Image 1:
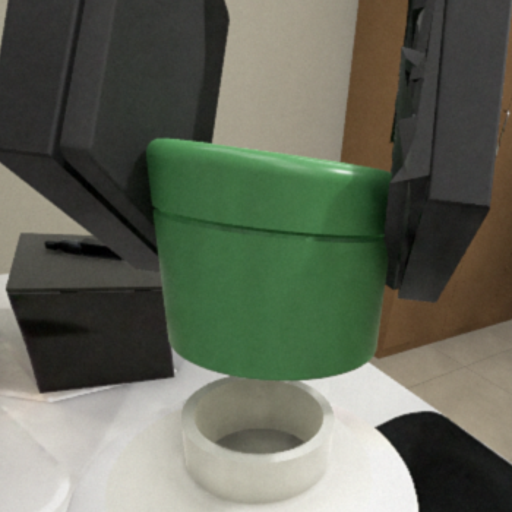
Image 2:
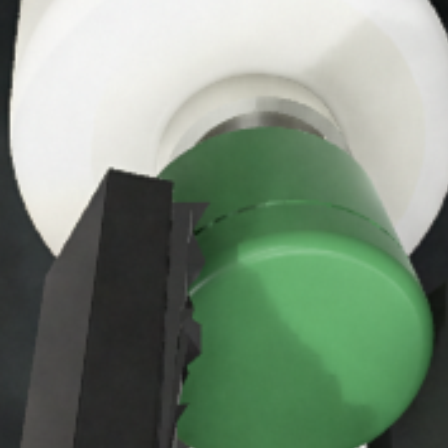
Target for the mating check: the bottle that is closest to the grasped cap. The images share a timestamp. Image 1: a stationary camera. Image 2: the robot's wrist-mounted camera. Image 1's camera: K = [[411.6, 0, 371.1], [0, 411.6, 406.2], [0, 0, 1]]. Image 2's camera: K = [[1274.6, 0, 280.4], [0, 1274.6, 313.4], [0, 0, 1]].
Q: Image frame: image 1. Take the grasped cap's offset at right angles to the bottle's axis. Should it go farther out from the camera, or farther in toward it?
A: Farther in toward the camera, 1.1 mm.
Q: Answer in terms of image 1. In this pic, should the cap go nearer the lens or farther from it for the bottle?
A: Nearer
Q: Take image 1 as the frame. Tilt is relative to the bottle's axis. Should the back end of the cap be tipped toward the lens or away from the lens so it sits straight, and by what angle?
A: Toward the lens, 7°
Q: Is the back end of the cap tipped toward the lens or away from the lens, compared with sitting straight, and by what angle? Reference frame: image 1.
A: Away from the lens, 7°
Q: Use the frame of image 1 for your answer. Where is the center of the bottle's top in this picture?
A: (261, 412)
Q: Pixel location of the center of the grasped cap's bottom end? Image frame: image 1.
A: (278, 338)
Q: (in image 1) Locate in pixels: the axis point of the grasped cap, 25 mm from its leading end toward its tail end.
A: (280, 160)
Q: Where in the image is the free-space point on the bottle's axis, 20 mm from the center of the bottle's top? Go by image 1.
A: (264, 306)
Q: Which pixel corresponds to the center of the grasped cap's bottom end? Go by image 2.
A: (257, 242)
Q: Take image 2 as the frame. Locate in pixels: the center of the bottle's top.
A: (260, 190)
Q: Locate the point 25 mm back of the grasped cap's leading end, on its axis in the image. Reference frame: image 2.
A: (292, 363)
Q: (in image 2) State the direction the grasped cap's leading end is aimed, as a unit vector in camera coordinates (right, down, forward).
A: [-0.17, -0.57, 0.80]
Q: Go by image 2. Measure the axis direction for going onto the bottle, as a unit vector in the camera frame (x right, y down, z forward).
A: [-0.15, -0.47, 0.87]
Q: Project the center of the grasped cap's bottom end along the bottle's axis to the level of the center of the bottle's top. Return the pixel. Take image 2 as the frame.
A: (243, 197)
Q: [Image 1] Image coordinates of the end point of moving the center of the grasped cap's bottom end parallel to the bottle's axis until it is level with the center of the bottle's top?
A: (274, 409)
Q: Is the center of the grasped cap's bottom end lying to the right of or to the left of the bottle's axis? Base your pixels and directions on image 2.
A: left
